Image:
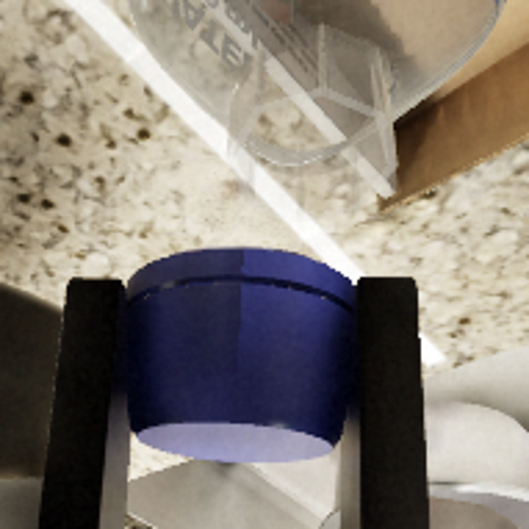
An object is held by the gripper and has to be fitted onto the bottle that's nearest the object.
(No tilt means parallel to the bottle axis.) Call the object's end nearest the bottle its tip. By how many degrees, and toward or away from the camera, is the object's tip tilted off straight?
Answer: 19 degrees, toward the camera.
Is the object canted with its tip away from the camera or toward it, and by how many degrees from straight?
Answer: Tip toward the camera, 19°
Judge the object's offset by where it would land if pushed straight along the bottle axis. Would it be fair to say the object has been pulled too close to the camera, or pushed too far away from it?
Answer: pushed
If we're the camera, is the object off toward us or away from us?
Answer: away from us
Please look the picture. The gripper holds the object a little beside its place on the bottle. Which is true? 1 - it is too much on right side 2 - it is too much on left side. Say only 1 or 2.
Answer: 2
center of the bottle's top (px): (310, 161)
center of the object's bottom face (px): (239, 291)
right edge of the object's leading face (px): (357, 294)
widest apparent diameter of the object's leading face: 232 px
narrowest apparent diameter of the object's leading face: 90 px
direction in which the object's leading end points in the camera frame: [0.09, -0.94, 0.32]
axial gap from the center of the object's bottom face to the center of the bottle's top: 25.2 mm
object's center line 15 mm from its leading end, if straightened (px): (232, 379)
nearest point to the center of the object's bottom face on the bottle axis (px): (311, 281)
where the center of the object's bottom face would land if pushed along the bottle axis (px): (247, 173)
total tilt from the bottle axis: 19°
